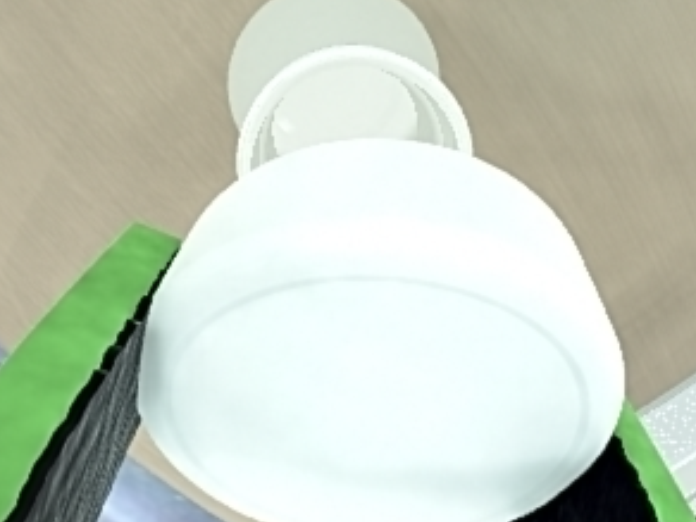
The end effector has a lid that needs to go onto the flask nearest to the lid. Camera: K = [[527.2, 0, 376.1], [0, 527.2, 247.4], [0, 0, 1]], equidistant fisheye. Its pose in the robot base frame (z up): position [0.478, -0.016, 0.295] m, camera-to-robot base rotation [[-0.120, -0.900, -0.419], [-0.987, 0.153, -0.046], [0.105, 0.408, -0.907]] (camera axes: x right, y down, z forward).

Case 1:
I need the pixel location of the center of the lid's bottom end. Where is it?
(379, 331)
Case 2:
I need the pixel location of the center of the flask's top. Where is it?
(355, 171)
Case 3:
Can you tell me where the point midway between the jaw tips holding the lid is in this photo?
(366, 367)
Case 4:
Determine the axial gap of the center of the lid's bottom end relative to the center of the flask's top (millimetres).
40
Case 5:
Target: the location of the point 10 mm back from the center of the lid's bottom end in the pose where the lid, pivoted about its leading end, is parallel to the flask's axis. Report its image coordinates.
(389, 378)
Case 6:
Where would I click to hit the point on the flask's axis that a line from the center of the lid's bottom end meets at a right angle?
(378, 260)
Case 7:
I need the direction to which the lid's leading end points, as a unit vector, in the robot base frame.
[0.15, -0.16, -0.98]
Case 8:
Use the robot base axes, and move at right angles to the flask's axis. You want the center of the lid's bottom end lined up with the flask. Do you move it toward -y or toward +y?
-y
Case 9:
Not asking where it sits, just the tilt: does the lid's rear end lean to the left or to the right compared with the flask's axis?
left
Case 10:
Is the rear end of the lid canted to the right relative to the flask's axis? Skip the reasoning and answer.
no
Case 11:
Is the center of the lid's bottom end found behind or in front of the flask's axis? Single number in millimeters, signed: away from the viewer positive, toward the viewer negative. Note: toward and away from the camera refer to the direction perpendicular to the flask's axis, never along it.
+10
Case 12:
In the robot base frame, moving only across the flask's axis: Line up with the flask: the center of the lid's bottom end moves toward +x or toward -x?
+x
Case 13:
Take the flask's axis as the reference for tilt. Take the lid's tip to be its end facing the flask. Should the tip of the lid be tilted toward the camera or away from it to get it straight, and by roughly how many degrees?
Away from the camera, 8°
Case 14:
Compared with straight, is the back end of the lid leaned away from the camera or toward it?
Away from the camera
